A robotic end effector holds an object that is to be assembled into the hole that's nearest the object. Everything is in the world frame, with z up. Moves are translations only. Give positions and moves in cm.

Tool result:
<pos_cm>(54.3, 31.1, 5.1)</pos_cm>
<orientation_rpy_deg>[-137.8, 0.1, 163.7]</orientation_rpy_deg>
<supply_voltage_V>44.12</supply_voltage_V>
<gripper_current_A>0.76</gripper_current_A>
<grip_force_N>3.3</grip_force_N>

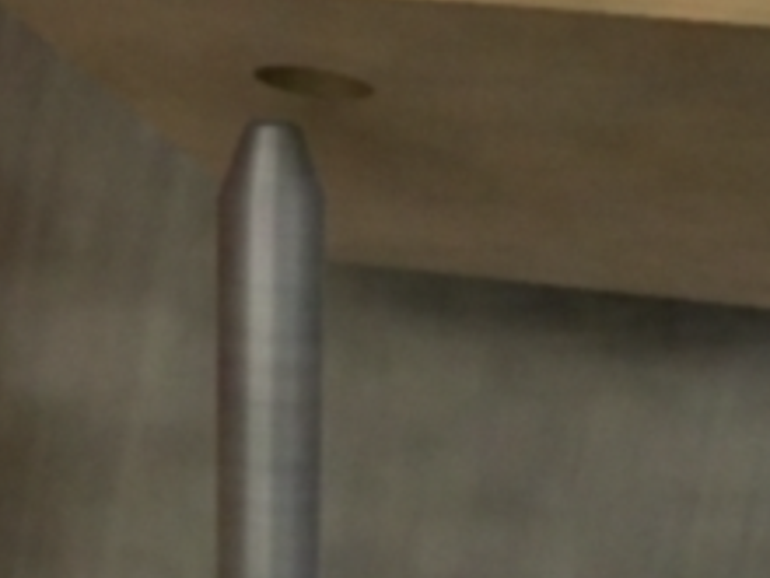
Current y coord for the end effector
31.1

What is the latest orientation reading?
[-137.8, 0.1, 163.7]
